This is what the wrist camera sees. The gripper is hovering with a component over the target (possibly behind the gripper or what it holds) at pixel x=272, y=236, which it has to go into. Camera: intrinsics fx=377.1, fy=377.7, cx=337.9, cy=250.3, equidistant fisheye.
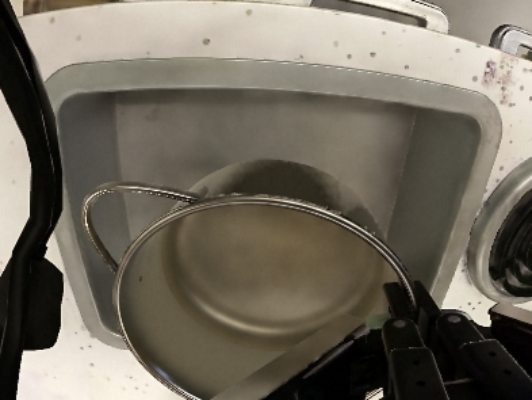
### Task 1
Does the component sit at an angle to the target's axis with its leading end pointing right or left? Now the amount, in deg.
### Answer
Right, 10.3°
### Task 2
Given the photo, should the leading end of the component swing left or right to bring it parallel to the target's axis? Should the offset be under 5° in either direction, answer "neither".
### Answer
Left
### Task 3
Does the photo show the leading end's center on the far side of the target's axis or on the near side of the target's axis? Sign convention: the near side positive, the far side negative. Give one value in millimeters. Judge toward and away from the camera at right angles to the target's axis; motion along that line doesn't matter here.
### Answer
-7.1
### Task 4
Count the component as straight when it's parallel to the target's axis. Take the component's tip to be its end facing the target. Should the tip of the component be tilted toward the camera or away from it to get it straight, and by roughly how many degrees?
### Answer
Toward the camera, 2.7°
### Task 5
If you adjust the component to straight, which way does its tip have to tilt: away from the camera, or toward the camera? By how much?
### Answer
Toward the camera, 2.7 degrees
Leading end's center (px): x=274, y=257
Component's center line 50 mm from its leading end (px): x=264, y=321
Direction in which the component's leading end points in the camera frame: [-0.05, -0.55, 0.83]
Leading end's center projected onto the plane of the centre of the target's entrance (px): x=272, y=247
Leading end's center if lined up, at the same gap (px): x=273, y=246
